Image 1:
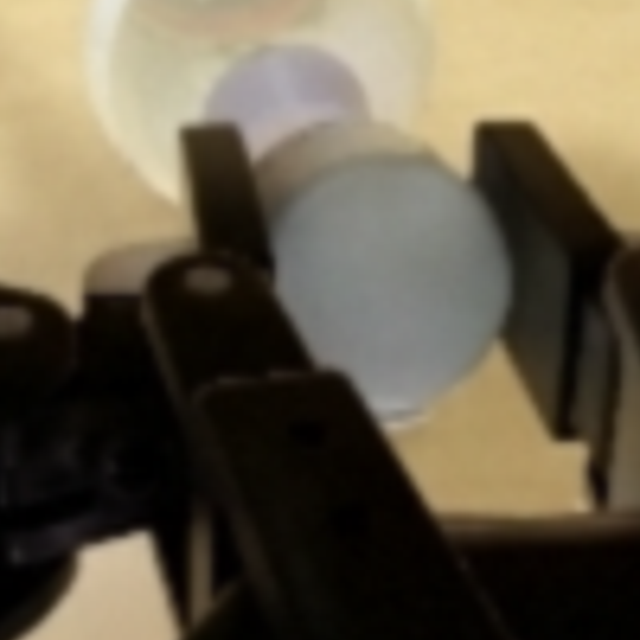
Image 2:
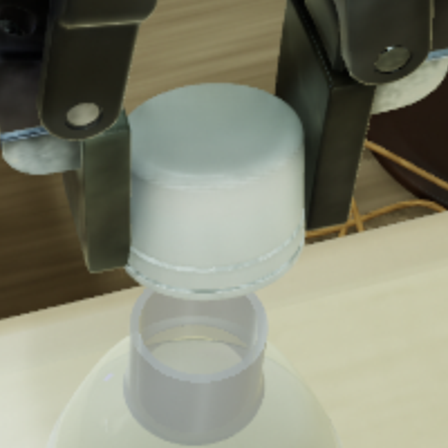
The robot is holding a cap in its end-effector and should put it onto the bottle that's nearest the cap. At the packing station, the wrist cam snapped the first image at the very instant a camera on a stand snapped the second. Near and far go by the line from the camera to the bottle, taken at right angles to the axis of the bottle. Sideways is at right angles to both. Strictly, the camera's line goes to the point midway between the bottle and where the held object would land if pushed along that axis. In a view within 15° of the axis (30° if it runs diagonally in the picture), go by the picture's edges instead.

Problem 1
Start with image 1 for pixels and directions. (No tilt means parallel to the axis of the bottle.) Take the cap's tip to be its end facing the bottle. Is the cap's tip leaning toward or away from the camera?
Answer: It's leaning away from the camera.

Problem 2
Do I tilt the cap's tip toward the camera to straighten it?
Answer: Yes.

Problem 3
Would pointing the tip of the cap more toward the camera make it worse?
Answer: No

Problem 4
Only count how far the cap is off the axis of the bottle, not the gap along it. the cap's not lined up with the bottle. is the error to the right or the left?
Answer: to the right

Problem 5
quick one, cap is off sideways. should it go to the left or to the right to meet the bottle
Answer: to the left

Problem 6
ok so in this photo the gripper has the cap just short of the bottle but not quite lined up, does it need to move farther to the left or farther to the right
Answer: farther to the left

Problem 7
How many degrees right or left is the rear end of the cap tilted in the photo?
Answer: 5° right.

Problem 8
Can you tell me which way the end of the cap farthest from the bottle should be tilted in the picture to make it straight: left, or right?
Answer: Left
